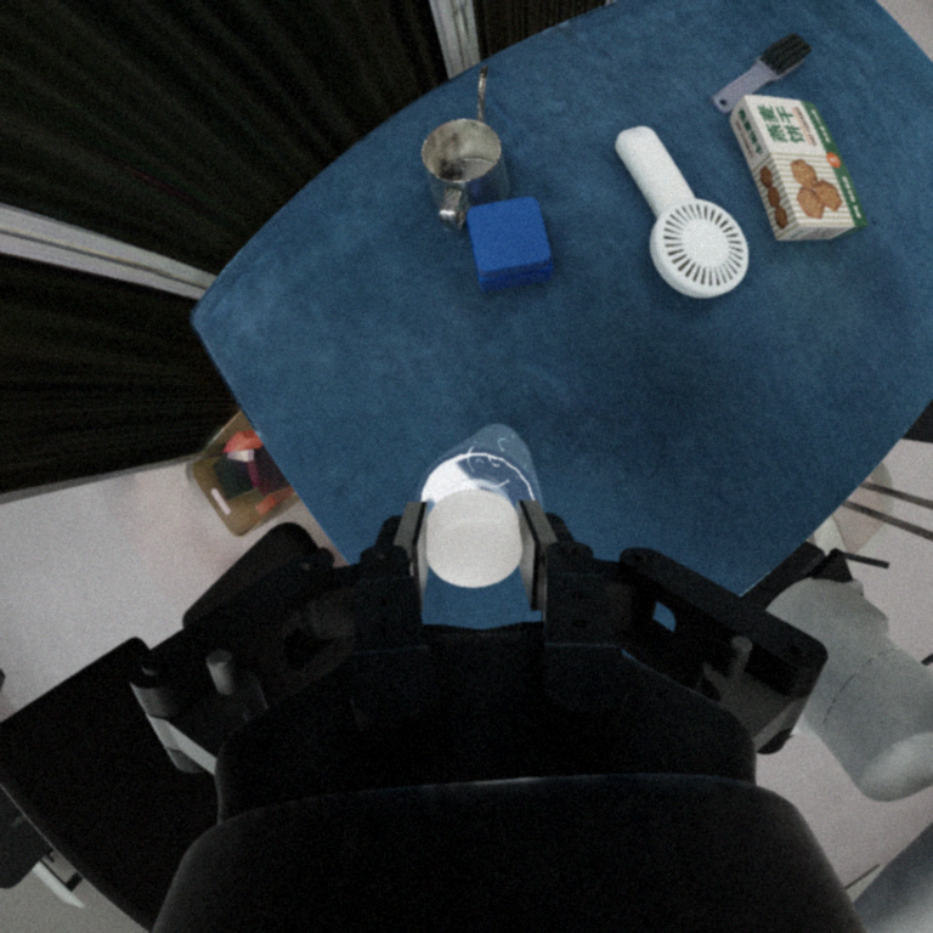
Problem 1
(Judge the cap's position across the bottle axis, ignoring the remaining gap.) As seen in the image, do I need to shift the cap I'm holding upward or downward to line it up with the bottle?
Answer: downward

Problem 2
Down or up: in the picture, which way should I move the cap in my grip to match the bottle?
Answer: down

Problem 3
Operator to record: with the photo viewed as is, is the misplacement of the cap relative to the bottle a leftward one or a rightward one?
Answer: Rightward

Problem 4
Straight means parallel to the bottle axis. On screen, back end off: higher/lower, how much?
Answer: Lower, 24°

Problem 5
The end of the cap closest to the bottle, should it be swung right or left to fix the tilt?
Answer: It should be swung right.
